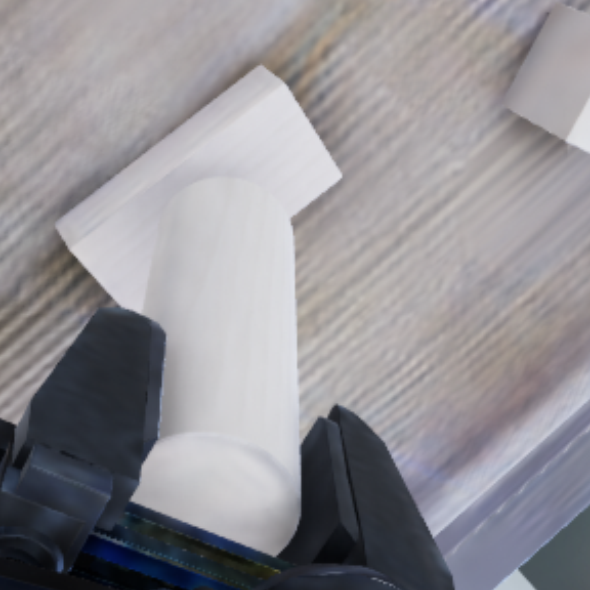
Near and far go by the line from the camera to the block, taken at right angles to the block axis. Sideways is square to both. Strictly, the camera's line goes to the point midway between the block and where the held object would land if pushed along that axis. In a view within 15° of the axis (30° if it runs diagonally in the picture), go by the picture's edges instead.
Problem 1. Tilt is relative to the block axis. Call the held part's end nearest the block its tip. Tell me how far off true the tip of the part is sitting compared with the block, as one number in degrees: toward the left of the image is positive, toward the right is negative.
-18.9°
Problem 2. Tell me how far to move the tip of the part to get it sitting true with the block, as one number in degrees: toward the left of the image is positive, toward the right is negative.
18.9°
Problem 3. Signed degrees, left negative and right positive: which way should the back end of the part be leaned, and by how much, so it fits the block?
+18.9°
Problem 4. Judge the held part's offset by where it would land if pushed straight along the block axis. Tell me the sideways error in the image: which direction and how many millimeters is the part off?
Left, 2 mm
